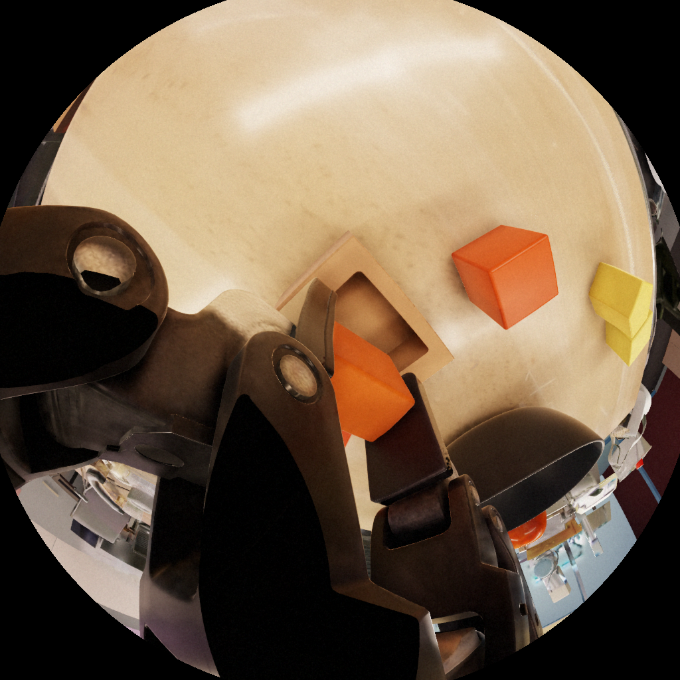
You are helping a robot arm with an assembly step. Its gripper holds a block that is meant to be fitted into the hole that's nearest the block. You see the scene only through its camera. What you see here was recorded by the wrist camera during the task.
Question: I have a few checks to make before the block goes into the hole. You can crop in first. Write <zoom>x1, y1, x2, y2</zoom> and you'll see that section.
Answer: <zoom>190, 160, 500, 470</zoom>
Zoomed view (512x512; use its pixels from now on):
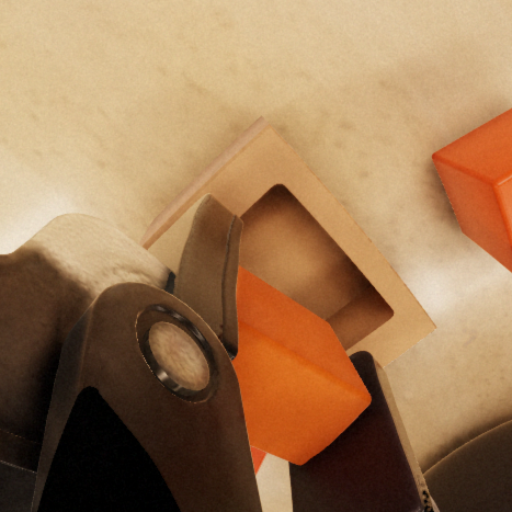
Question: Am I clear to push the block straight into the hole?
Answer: No. Tilt the block's back end 8° left and 5° away from the camera, pivoting on its leading end. Twist it 11° clockwise, as seen from its back end. Move the block 14.7 mm right and 2.4 mm toward the camera. Then slide it straight in.
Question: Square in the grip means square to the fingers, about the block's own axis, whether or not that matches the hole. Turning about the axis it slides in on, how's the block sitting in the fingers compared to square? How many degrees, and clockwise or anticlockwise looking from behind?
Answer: 11 degrees anticlockwise
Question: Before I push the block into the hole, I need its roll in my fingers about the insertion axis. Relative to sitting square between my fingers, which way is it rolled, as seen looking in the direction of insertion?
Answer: Counterclockwise
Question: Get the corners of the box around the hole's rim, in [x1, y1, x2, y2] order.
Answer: [194, 180, 396, 371]
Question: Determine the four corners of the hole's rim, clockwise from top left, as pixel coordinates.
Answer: (194, 258), (280, 180), (396, 313), (318, 371)
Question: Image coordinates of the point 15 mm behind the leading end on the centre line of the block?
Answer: (246, 352)
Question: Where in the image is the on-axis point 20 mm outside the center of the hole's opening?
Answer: (318, 341)
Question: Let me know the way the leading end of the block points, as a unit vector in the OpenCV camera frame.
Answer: [-0.14, -0.39, 0.91]
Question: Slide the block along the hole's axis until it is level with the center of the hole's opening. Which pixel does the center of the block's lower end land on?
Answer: (236, 306)
